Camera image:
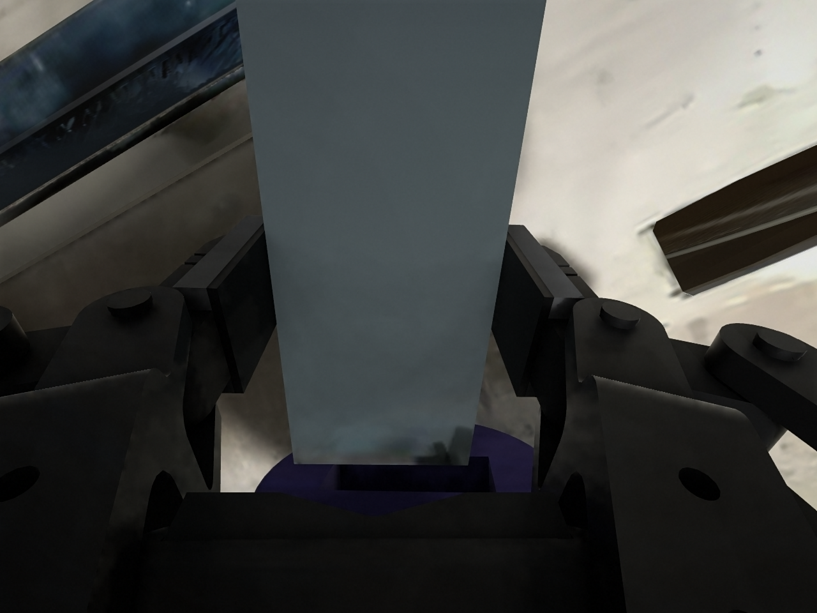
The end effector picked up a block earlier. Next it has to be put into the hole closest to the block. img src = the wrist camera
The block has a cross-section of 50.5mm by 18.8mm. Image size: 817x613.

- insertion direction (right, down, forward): [0.04, 1.00, 0.07]
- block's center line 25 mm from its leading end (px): (384, 375)
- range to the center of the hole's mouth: 13.7 cm
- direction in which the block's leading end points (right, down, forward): [-0.05, 0.89, 0.45]
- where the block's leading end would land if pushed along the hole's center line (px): (385, 484)

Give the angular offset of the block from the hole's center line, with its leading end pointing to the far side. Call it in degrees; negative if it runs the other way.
23

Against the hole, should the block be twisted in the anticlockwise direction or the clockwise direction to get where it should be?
clockwise

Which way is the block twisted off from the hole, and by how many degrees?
Counterclockwise, 8°
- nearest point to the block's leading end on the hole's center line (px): (406, 430)
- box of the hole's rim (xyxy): [317, 455, 496, 493]
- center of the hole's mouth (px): (408, 472)
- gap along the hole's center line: 14 mm
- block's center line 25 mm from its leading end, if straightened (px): (379, 361)

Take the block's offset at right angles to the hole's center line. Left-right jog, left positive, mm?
-8 mm

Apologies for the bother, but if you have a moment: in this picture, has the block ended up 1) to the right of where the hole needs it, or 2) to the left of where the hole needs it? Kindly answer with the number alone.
2

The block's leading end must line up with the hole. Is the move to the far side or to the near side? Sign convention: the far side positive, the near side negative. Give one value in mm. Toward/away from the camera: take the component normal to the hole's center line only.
6

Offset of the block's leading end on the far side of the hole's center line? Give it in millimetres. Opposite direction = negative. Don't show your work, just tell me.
-6
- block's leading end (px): (382, 439)

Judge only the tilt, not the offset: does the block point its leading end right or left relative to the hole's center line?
left
